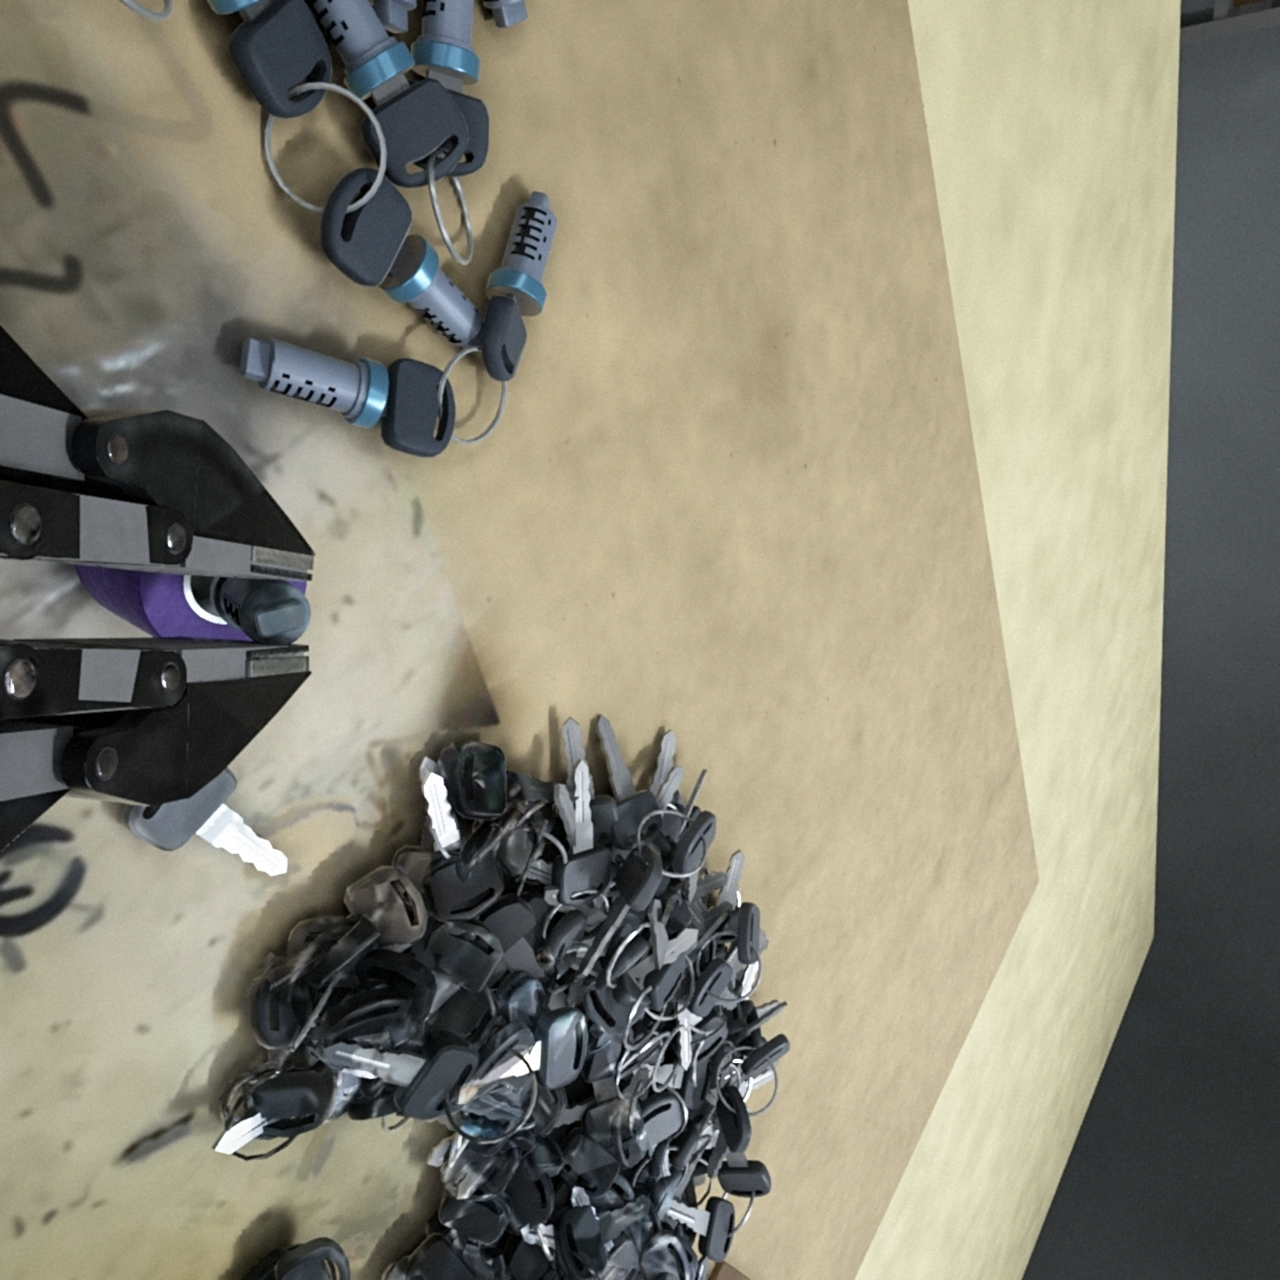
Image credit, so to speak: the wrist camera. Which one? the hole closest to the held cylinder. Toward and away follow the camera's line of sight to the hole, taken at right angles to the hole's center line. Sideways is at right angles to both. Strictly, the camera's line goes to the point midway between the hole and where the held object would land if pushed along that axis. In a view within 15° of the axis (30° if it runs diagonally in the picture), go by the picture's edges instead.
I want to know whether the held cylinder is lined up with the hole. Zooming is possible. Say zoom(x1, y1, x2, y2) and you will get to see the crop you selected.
zoom(180, 460, 420, 700)
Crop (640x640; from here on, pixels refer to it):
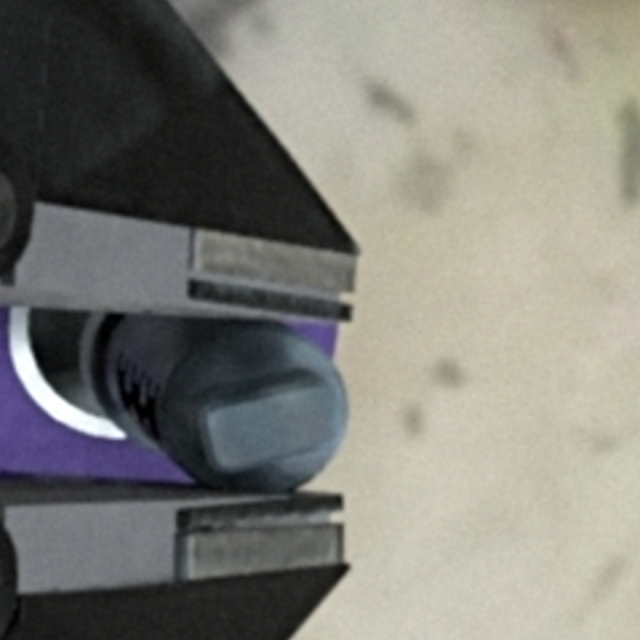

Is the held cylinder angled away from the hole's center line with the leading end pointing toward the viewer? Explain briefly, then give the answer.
If it were straight, the held cylinder would be seen about 26° from end-on
It's seen about 14° from end-on
Its tail end leans 26 - 14 = 12° toward the viewer, so its leading end points away from the viewer
So: No

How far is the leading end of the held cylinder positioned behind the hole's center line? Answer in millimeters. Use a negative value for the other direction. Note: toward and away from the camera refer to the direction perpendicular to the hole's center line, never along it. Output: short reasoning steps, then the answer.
Leading end at x=182, y=355, hole at x=131, y=325
Gap along the axis ≈ 2.9 mm
Pushed straight in, it lands at x=165, y=348
Its miss has a component of 41.3 px away from the viewer
Scale that way ≈ 12.7 px/mm
Offset = 41.3 / 12.7 = 3.3 mm
So: 3.3
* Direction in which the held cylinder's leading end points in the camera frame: [-0.57, -0.20, 0.80]
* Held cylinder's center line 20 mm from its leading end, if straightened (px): x=301, y=405
